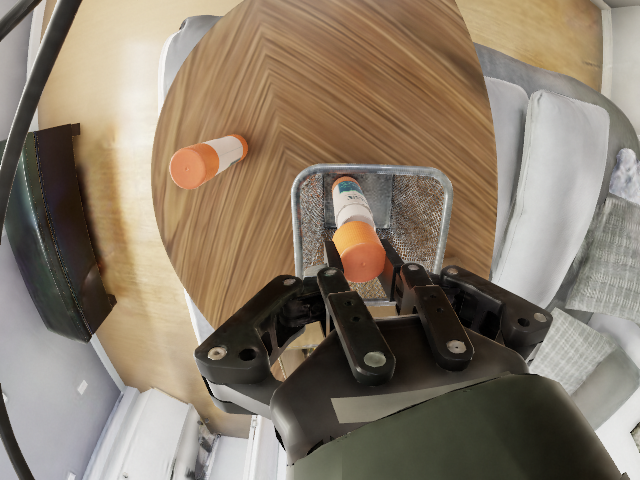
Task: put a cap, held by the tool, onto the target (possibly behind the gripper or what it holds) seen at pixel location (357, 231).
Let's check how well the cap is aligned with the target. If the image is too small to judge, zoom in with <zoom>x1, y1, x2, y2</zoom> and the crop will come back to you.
<zoom>310, 190, 410, 290</zoom>
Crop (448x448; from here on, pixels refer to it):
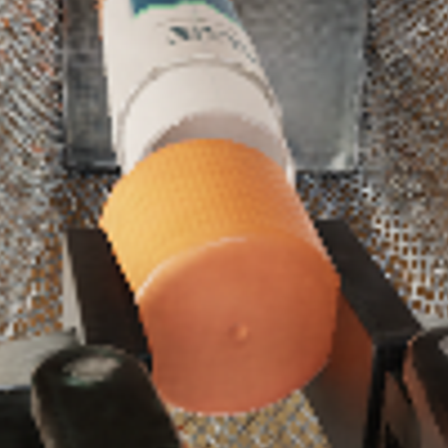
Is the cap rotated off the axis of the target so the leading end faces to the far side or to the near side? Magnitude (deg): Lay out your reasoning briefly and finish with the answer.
Leading end at [200, 229]
20 mm back along its center line: [230, 311]
If it were straight, that would be at [217, 300]
The difference has a component of 14.5 px to the far side
At about 7.09 px/mm, that's 14.5 / 7.09 = 2.0 mm
Its back end leans asin(2.0 / 20) = 6° that way, so its leading end points to the near side
Final answer: near side, 6°
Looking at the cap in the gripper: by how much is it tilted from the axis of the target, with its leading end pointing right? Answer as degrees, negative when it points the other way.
-3
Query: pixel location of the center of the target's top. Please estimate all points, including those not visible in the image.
[213, 187]
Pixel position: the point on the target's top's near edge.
[193, 111]
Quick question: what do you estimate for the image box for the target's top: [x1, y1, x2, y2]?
[131, 109, 296, 260]
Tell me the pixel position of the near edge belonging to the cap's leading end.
[177, 142]
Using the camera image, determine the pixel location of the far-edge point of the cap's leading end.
[220, 309]
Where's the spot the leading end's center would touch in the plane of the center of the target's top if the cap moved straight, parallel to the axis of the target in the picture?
[192, 197]
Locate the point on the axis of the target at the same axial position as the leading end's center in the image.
[222, 219]
